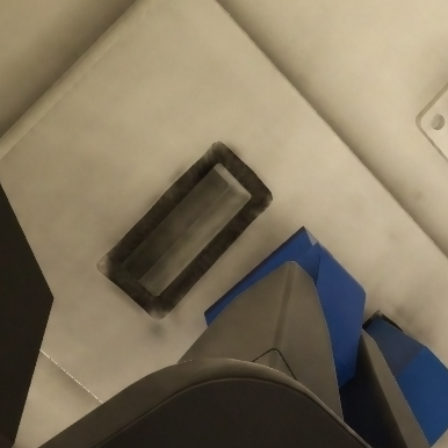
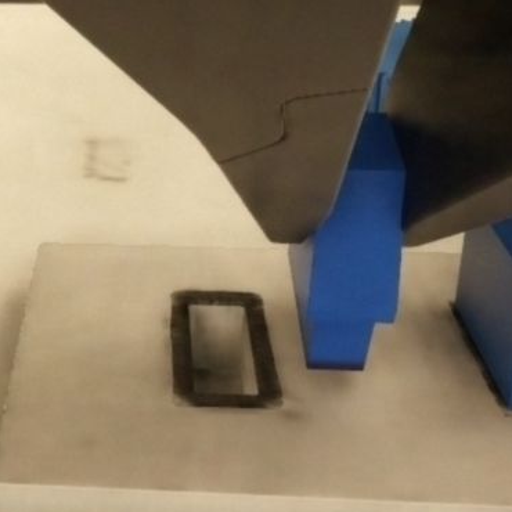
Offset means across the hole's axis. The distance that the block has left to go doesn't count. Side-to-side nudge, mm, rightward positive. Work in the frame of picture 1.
-10 mm
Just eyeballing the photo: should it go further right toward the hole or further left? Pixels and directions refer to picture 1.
It should go further left.
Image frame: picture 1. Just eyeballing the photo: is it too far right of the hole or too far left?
It's too far right.
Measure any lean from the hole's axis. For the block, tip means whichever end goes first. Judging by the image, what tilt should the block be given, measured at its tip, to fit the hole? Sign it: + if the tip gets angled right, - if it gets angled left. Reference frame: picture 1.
-11.1°
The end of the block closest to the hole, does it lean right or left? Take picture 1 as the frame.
It leans right.
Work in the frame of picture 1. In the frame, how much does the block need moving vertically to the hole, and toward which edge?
8 mm, toward the top edge
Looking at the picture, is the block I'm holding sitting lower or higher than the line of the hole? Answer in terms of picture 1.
lower
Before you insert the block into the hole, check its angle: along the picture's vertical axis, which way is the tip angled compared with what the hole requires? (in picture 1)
Up
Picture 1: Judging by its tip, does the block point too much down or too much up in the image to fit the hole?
up
